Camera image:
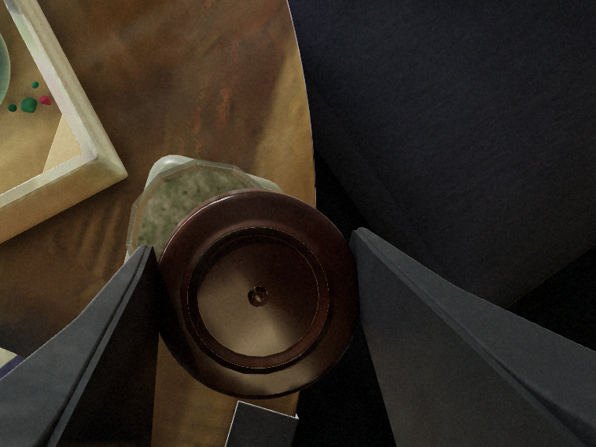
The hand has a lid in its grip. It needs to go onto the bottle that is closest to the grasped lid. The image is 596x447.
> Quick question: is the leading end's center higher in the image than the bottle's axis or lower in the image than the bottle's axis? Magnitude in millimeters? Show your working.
Leading end at [254, 285], bottle at [204, 235]
Gap along the axis ≈ 11.5 mm
Pushed straight on, it lands at [251, 281]
Its miss has a component of 45.3 px down in the image
Scale that way ≈ 4.03 px/mm
Offset = 45.3 / 4.03 = 11.2 mm
Answer: lower, 11.2 mm
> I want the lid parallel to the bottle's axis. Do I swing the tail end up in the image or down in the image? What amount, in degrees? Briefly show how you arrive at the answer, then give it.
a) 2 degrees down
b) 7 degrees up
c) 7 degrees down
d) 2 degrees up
Leading end at [254, 285]
10 mm back along its center line: [257, 294]
If it were straight, that would be at [257, 289]
The difference has a component of 5.7 px down in the image
At about 4.76 px/mm, that's 5.7 / 4.76 = 1.2 mm
Its tail end leans asin(1.2 / 10) = 7° that way, so its leading end points up in the image
Answer: b
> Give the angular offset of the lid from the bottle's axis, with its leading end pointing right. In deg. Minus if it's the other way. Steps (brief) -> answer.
Leading end at [254, 285]
10 mm back along its center line: [257, 294]
If it were straight, that would be at [257, 289]
The difference has a component of 0.3 px left
At about 4.69 px/mm, that's 0.3 / 4.69 = 0.1 mm
Its tail end leans asin(0.1 / 10) = 1° that way, so its leading end points right
Answer: 1
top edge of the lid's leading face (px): [255, 187]
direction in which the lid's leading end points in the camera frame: [-0.05, -0.02, 1.00]
